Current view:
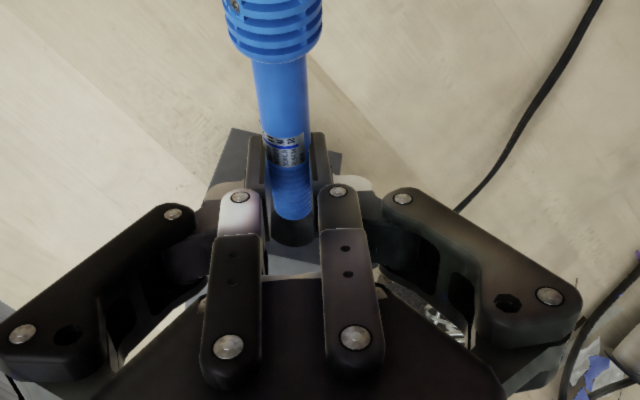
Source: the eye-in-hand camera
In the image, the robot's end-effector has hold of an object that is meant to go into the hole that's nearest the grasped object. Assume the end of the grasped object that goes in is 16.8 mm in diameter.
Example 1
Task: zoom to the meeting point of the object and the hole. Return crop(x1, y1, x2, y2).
crop(220, 60, 410, 250)
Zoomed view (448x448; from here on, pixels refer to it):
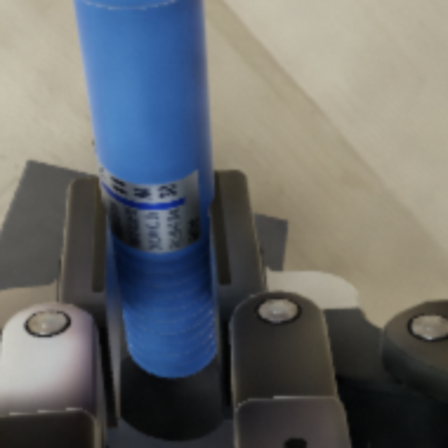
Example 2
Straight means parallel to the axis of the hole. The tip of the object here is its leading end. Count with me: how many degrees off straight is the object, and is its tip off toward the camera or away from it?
14 degrees, away from the camera.
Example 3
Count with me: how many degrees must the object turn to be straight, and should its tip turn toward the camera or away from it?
14 degrees, toward the camera.
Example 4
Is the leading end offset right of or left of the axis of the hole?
Left
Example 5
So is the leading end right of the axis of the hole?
No
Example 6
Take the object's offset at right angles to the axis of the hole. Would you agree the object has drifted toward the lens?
No
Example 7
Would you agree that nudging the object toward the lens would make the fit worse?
No
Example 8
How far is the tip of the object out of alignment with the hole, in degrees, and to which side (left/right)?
11 degrees, right
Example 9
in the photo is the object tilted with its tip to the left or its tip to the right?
right
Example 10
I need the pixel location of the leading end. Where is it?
(174, 338)
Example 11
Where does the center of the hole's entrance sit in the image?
(170, 393)
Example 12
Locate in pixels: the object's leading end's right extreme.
(219, 346)
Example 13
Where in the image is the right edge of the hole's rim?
(229, 408)
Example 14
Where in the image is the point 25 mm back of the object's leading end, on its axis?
(165, 256)
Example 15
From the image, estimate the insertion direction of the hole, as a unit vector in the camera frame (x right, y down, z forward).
[-0.21, 0.69, 0.69]
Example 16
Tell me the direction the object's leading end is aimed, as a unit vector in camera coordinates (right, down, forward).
[0.01, 0.54, 0.84]
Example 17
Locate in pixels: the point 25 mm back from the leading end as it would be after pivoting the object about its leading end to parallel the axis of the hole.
(200, 234)
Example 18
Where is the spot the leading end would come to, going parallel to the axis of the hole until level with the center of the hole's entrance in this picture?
(168, 360)
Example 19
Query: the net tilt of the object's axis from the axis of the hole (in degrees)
18
